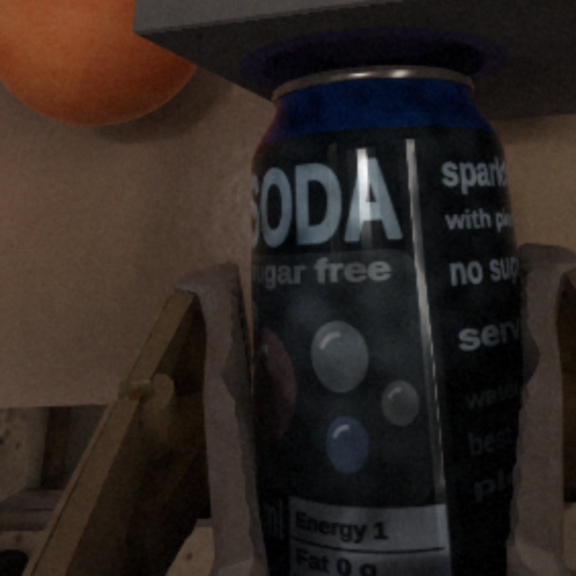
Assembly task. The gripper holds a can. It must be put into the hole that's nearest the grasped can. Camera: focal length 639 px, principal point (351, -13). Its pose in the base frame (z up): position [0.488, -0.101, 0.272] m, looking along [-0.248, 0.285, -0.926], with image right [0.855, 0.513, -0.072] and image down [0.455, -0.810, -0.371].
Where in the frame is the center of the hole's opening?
(372, 69)
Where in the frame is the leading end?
(372, 89)
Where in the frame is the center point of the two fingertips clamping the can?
(385, 295)
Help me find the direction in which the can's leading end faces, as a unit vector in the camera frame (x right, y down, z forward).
[-0.05, -0.93, 0.36]
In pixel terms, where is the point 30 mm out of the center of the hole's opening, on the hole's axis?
(378, 185)
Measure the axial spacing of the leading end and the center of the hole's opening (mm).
4.4 mm
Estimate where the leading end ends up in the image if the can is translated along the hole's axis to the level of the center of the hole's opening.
(371, 73)
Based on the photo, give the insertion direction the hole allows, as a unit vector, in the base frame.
[-0.54, 0.84, 0.00]
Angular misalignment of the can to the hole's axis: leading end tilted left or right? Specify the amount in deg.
left, 1 deg
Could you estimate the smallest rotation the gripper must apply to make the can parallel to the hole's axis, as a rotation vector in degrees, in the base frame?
[-1, 0, -1]
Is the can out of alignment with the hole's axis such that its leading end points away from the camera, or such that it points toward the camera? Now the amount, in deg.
toward, 1 deg
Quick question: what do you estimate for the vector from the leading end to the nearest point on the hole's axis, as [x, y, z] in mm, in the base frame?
[0.4, 0.3, 5.2]
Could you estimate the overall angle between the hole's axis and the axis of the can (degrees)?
1 deg
